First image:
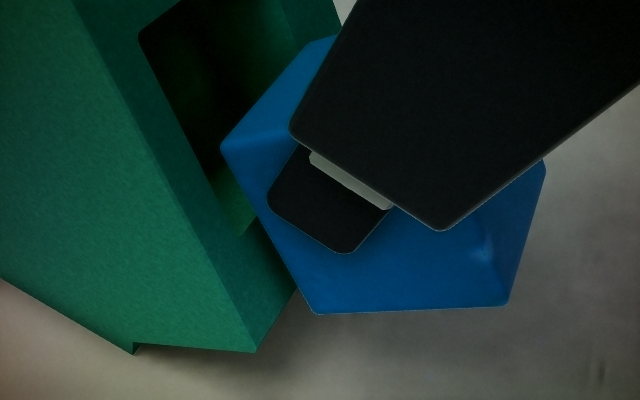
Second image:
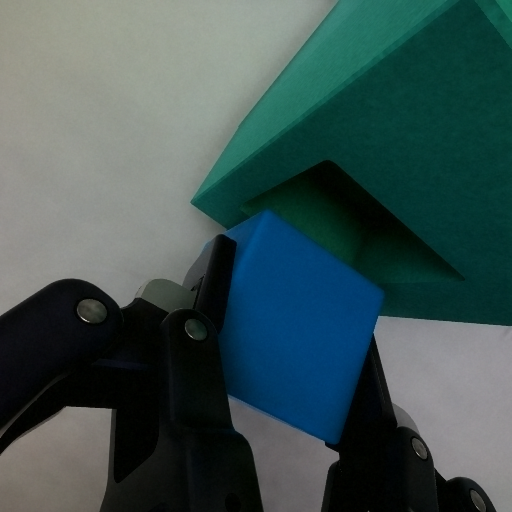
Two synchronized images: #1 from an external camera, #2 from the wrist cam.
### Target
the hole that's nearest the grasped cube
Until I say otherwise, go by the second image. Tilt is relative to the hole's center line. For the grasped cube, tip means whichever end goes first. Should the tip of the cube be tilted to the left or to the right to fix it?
The tip should be tilted to the right.

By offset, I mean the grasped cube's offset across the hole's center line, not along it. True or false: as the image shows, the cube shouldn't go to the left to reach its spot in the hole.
True

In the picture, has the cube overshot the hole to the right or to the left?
It has overshot to the left.

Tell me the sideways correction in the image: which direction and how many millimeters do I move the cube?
Right, 10.7 mm

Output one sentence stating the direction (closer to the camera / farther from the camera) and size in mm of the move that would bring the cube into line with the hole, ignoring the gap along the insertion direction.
Move it 24.6 mm closer to the camera.

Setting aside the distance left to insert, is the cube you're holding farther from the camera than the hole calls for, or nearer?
Farther

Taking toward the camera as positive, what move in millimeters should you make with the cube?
24.6 mm

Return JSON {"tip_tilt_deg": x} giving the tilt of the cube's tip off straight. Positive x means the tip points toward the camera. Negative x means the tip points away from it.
{"tip_tilt_deg": -3}

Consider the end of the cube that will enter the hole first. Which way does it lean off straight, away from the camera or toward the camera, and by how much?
Away from the camera, 3°

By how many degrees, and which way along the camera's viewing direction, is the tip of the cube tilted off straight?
3° away from the camera
